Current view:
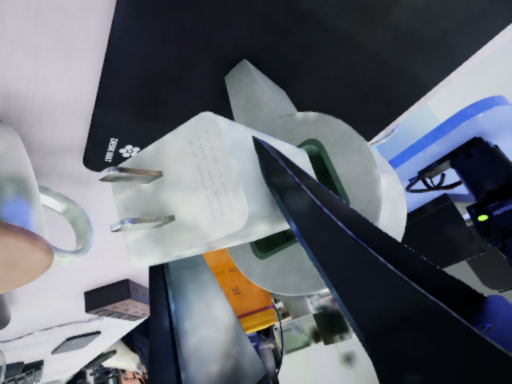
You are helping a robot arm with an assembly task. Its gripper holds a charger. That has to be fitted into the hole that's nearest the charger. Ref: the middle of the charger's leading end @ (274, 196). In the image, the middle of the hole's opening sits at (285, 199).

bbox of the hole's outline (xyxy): [237, 139, 348, 257]
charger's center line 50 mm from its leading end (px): (206, 194)
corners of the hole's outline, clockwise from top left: (237, 191), (313, 139), (348, 210), (259, 257)
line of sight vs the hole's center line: 33°
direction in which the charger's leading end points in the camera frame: [0.47, 0.02, 0.88]
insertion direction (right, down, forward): [0.60, 0.18, 0.78]
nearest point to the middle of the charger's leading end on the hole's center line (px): (275, 196)
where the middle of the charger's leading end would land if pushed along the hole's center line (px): (285, 199)
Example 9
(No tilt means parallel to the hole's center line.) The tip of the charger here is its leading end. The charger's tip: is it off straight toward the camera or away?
Away, by 11°.
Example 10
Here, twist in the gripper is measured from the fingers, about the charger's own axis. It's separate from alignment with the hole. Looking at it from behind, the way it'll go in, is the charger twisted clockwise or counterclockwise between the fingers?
clockwise
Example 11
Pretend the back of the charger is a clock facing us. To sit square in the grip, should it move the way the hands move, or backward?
It should move backward, 10°.
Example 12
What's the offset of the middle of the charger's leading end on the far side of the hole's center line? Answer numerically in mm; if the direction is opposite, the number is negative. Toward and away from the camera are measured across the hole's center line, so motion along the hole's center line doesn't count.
0
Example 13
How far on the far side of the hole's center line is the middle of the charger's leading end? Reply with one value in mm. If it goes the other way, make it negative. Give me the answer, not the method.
0
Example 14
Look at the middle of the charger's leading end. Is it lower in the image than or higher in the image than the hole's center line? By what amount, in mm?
0 mm
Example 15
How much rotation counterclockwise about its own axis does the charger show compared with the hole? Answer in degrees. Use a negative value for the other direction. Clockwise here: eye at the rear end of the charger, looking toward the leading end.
-7
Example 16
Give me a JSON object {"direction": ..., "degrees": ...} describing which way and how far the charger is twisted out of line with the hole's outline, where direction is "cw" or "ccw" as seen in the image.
{"direction": "cw", "degrees": 7}
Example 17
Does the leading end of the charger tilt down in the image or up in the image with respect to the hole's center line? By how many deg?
up, 7°
